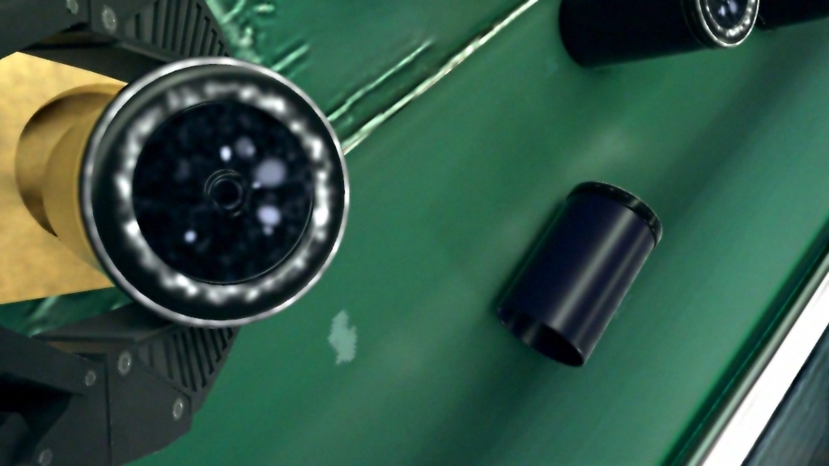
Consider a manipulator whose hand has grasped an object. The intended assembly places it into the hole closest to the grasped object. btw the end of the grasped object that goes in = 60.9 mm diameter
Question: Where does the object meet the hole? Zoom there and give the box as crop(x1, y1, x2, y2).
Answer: crop(0, 30, 390, 420)
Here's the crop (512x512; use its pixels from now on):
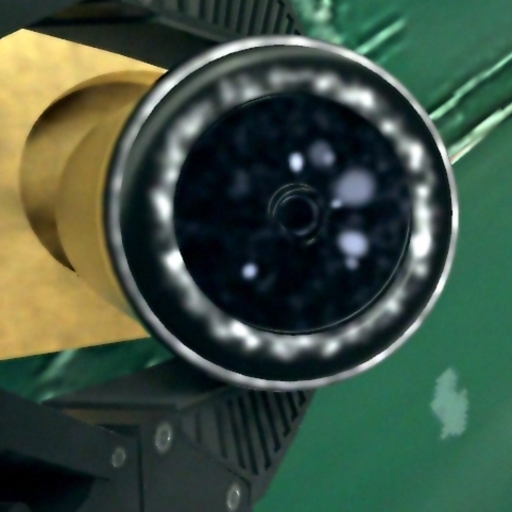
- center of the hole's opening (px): (149, 183)
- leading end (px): (183, 212)
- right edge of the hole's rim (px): (263, 184)
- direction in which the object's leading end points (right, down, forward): [-0.57, -0.06, 0.82]

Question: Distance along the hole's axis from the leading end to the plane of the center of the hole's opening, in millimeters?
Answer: Can't tell exactly from nearly end-on: probably 10 to 37 mm. A look from the side would settle it.
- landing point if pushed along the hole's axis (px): (173, 211)
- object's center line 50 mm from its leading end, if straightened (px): (229, 216)

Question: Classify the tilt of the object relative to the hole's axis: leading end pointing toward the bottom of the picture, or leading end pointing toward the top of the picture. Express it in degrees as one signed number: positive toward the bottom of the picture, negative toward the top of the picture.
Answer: +1

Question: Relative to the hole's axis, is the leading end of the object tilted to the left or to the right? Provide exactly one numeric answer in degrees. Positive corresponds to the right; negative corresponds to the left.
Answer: -1

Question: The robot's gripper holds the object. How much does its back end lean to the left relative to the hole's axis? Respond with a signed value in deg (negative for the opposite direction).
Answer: -1

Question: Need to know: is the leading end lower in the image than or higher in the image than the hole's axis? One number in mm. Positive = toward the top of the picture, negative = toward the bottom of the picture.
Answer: -8

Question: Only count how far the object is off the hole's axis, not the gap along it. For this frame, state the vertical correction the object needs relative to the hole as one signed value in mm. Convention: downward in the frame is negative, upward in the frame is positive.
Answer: +8 mm

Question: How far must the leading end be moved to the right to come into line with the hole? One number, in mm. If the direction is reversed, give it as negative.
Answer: -6

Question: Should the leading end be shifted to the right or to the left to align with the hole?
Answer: left
